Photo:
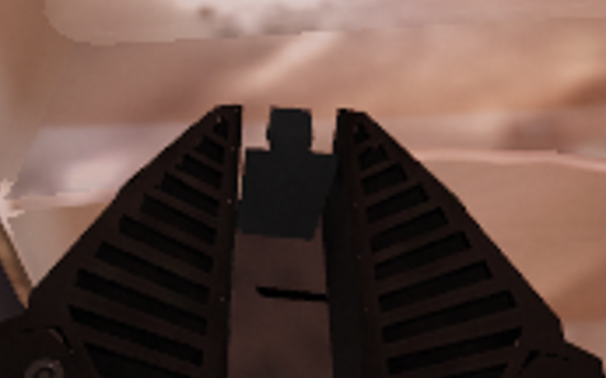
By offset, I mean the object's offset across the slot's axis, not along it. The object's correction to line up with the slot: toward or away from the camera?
Away
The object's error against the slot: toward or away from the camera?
Toward
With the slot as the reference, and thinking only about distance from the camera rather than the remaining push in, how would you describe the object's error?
Closer to the camera than the target
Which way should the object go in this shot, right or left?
It should go right.
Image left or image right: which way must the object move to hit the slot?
Image right
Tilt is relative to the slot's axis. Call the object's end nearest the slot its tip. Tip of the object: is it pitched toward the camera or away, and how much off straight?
Away, 10.2°
